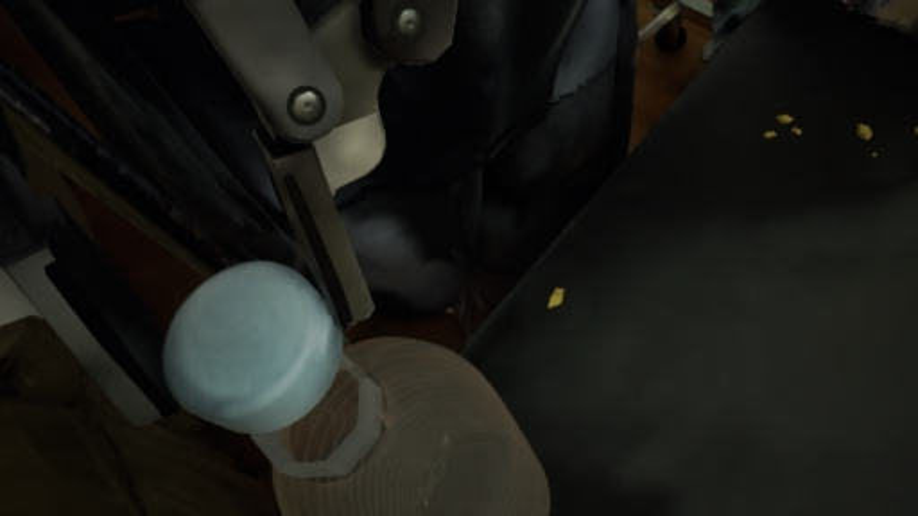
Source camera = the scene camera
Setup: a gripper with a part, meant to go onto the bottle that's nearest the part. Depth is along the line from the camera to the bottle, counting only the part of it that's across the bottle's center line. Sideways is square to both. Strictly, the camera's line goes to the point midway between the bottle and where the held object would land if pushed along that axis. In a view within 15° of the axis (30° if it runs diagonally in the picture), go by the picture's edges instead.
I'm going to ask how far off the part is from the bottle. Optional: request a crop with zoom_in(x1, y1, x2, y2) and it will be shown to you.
zoom_in(100, 186, 430, 516)
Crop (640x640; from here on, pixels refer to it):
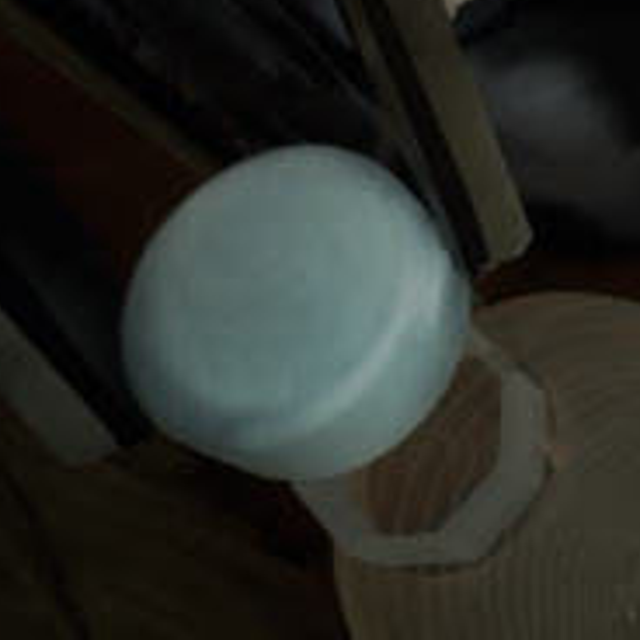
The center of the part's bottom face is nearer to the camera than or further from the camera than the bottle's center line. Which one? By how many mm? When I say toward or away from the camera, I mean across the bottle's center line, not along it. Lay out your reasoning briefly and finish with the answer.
Leading end at [330, 329], bottle at [403, 428]
Gap along the axis ≈ 4.1 mm
Pushed straight on, it lands at [349, 342]
Its miss has a component of 92.4 px further from the camera
Scale that way ≈ 8.5 px/mm
Offset = 92.4 / 8.5 = 10.9 mm
Answer: 10.9 mm further
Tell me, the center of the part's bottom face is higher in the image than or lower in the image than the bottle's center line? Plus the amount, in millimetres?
4.3 mm higher
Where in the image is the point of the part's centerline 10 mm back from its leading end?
[279, 294]
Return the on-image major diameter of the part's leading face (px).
315
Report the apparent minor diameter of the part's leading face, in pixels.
247
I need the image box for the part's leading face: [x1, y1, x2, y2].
[192, 194, 472, 482]
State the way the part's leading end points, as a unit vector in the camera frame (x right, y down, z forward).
[0.20, 0.47, 0.86]
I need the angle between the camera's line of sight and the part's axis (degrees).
35
